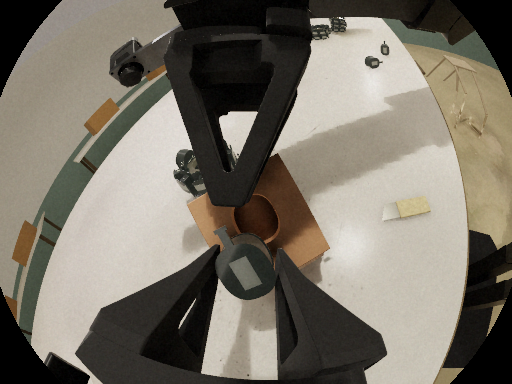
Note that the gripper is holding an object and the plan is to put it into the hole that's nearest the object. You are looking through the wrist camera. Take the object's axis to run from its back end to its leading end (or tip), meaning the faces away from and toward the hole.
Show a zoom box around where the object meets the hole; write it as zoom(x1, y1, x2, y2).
zoom(140, 180, 310, 350)
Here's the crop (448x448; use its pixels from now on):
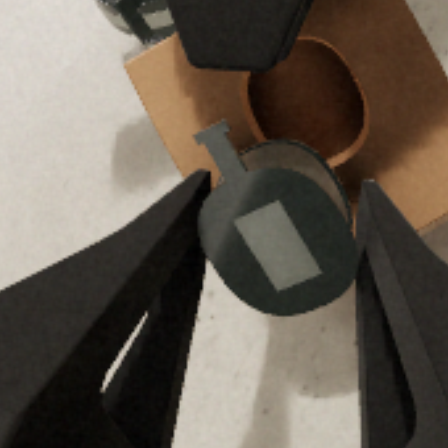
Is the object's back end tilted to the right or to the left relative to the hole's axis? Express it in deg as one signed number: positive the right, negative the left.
0
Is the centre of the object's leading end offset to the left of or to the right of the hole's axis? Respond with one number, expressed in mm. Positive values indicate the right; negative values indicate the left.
-4.3
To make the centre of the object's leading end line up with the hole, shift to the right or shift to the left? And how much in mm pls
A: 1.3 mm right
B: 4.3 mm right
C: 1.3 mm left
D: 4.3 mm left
B
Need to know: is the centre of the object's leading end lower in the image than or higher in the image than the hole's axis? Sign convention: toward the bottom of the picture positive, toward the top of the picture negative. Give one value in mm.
23.0
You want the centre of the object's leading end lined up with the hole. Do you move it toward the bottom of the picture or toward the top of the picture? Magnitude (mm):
23.0 mm up
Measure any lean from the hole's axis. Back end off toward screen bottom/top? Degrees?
Toward screen bottom, 7°
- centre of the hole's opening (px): [305, 106]
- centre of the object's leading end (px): [285, 207]
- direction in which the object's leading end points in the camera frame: [0.03, -0.06, 1.00]
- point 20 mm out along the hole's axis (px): [302, 114]
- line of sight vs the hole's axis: 5°
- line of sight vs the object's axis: 24°
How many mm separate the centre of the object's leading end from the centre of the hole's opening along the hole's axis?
Hard to tell from nearly end-on: probably 3 to 16 mm. A look from the side would settle it.
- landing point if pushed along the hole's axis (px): [287, 196]
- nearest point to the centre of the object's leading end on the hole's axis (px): [303, 109]
